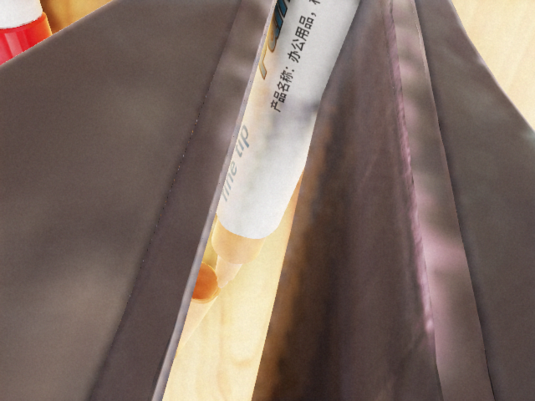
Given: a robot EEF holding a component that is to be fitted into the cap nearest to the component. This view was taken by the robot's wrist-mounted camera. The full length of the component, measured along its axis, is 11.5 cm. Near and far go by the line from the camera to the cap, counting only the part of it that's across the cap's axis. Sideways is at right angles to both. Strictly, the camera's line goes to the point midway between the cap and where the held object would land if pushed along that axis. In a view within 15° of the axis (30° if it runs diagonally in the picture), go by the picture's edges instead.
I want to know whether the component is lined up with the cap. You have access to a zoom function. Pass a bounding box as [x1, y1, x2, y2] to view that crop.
[150, 200, 330, 380]
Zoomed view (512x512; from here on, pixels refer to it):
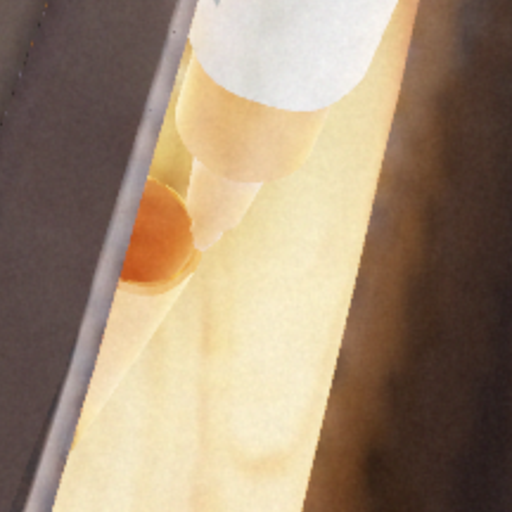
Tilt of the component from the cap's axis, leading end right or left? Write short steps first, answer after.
Leading end at (200, 245)
20 mm back along its center line: (262, 79)
If it were straight, that would be at (308, 79)
The difference has a component of 39.4 px left
At about 14.44 px/mm, that's 39.4 / 14.44 = 2.7 mm
Its back end leans asin(2.7 / 20) = 8° that way, so its leading end points right
=> right
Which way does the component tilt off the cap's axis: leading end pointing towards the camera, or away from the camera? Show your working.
If it were straight, the component would be seen about 43° from end-on
It's seen about 37° from end-on
Its back end leans 43 - 37 = 6° towards the camera, so its leading end points away from the camera
=> away
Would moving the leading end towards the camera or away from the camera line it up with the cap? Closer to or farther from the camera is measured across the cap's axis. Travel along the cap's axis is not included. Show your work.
Leading end at (200, 245), cap at (130, 225)
Gap along the axis ≈ 4.7 mm
Pushed straight in, it lands at (178, 279)
Its miss has a component of 21.0 px towards the camera
Scale that way ≈ 9.54 px/mm
Offset = 21.0 / 9.54 = 2.2 mm
=> away
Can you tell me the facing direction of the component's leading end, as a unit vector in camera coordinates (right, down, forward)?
[-0.27, 0.68, 0.69]
